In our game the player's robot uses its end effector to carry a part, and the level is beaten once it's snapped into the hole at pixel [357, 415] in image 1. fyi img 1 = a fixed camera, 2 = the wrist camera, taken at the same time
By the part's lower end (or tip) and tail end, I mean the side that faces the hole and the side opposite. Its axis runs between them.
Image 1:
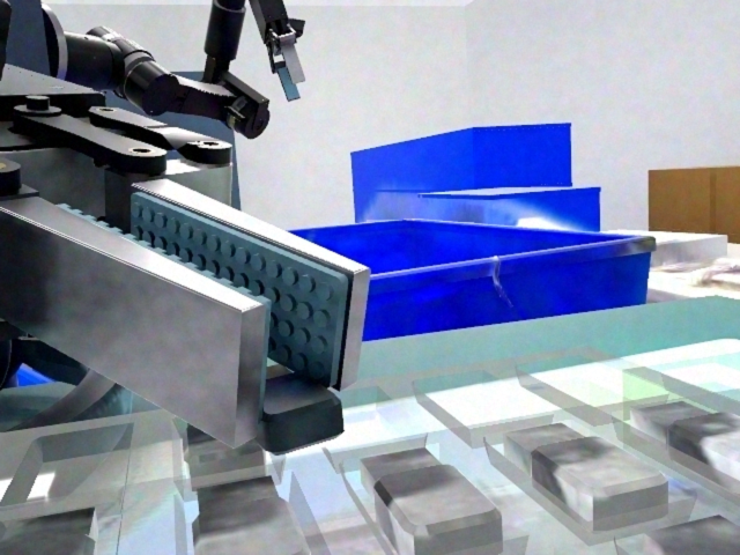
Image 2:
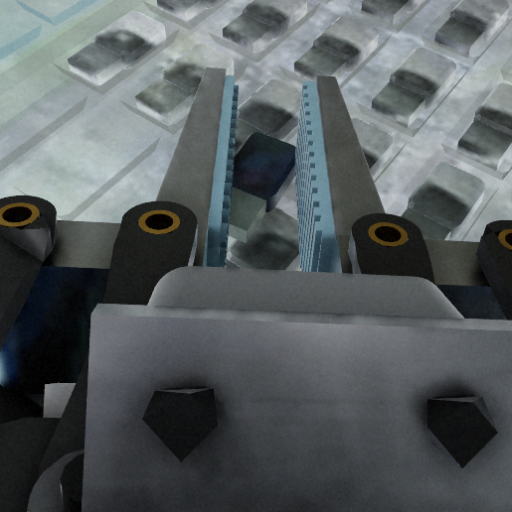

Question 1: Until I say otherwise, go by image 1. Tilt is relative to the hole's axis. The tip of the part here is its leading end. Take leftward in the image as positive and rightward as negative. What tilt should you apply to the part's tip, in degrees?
1.9°

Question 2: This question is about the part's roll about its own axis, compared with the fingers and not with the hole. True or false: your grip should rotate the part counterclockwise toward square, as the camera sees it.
True

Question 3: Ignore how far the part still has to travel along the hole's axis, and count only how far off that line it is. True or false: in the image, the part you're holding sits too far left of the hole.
True

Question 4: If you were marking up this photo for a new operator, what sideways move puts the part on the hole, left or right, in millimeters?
Right, 14.8 mm

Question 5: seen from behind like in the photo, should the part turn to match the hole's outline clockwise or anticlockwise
clockwise

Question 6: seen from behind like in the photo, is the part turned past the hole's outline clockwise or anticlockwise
anticlockwise

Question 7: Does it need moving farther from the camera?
Yes.

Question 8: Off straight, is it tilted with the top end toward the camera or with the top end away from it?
Top toward

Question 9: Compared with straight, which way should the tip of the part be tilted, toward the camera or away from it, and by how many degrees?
Toward the camera, 3.2°

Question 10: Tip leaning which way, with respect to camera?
Away from the camera.
